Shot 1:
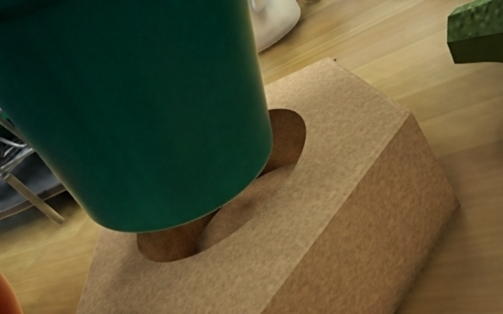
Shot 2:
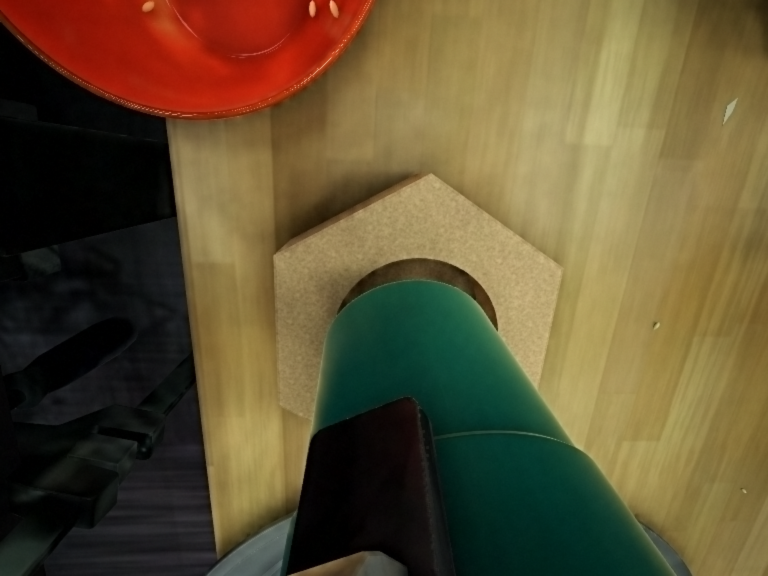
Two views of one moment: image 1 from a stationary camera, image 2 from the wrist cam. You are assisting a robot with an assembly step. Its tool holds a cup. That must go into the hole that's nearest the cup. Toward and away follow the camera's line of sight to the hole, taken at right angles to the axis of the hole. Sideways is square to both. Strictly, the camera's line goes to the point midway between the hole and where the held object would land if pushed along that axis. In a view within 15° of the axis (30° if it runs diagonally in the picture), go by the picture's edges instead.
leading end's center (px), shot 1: (181, 168)
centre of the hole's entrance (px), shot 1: (216, 176)
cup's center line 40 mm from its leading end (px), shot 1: (124, 43)
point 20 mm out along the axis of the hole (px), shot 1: (176, 130)
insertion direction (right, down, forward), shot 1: [0.56, 0.71, 0.43]
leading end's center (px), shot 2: (406, 343)
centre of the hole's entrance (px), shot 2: (416, 339)
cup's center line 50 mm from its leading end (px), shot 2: (439, 484)
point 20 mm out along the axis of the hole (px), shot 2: (424, 365)
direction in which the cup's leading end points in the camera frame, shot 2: [-0.11, -0.58, 0.81]
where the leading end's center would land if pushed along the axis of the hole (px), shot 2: (403, 331)
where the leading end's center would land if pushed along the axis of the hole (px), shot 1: (202, 191)
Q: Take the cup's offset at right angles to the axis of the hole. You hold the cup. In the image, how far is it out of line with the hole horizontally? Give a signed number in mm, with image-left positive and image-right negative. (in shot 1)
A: +6.4 mm
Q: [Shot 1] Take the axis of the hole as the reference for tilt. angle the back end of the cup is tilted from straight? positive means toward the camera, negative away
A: +10.3°
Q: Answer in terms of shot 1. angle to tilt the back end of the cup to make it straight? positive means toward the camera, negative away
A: -10.3°
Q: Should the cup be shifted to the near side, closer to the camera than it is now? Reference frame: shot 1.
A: No
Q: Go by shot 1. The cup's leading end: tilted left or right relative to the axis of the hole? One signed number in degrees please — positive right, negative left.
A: -15.6
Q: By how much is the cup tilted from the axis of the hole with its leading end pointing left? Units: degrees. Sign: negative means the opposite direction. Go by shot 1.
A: 15.6
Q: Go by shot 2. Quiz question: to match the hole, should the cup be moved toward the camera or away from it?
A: Away from it
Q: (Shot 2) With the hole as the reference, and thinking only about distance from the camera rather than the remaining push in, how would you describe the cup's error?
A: Closer to the camera than the target
